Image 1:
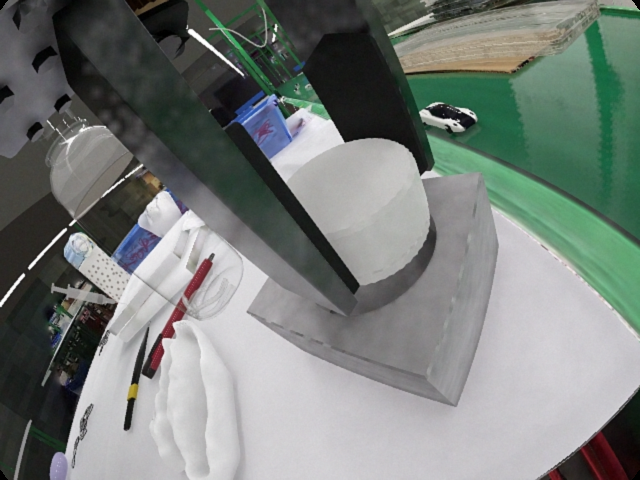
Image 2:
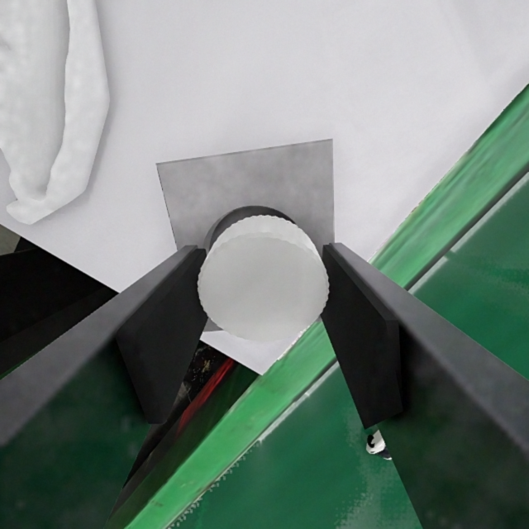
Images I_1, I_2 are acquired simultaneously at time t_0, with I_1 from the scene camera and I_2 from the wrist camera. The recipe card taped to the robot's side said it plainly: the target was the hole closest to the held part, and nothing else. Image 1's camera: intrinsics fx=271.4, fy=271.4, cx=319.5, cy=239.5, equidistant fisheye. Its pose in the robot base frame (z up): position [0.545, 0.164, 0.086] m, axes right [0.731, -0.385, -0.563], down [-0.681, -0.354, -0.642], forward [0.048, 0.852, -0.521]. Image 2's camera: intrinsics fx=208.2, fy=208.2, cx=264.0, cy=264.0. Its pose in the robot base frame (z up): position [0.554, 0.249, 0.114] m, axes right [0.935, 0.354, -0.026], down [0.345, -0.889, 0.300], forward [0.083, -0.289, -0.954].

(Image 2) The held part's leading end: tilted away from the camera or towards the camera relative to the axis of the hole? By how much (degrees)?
9 deg towards

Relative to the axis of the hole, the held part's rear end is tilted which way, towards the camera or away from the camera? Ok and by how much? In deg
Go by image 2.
9 deg away

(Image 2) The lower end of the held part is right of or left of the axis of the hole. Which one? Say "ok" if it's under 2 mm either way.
right

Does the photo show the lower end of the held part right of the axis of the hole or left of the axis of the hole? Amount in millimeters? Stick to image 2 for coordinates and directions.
3.5 mm right

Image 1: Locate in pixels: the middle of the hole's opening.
x=366, y=250

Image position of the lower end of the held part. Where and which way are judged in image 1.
x=363, y=228

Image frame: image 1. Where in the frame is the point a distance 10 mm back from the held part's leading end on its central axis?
x=350, y=203

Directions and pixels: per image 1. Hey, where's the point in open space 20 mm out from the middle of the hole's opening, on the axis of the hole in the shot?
x=328, y=200

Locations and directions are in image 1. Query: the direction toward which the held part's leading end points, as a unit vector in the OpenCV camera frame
[0.44, 0.63, 0.64]

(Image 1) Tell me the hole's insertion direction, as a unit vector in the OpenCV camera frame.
[0.56, 0.64, 0.52]

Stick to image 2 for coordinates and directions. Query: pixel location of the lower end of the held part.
x=263, y=266

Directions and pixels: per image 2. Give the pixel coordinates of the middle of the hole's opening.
x=255, y=261

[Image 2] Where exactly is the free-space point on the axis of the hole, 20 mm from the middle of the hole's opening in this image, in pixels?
x=250, y=281

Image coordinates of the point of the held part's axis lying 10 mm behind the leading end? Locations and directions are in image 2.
x=263, y=281

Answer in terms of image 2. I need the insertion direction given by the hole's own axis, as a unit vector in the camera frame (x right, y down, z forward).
[0.03, -0.30, 0.95]

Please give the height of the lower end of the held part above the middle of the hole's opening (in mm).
5.4

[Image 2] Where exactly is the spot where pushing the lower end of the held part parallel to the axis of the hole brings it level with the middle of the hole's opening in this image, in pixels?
x=264, y=262

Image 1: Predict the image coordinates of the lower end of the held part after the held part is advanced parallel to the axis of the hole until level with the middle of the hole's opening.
x=372, y=241
